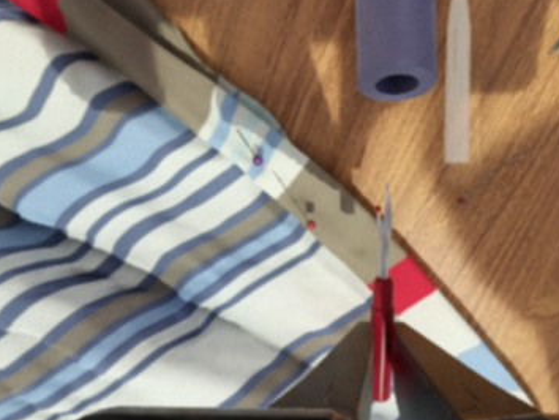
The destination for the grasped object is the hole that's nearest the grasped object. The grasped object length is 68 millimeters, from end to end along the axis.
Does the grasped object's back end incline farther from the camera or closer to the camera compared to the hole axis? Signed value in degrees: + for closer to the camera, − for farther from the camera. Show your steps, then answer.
If it were straight, the grasped object would be seen about 80° from end-on
It's seen about 95° from end-on
Its back end leans 95 - 80 = 15° farther from the camera, so its leading end points closer to the camera
=> -15

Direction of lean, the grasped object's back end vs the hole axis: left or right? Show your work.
Leading end at (387, 181)
50 mm back along its center line: (382, 345)
If it were straight, that would be at (391, 366)
The difference has a component of 9.8 px left
At about 3.49 px/mm, that's 9.8 / 3.49 = 2.8 mm
Its back end leans asin(2.8 / 50) = 3° that way, so its leading end points right
=> Left

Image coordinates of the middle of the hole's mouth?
(396, 85)

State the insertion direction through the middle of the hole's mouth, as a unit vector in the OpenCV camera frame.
[-0.02, -1.00, 0.02]

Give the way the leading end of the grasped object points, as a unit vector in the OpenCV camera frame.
[0.01, -0.97, -0.23]

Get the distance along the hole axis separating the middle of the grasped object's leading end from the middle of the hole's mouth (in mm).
25.5

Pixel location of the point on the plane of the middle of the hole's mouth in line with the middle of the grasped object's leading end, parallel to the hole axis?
(385, 88)
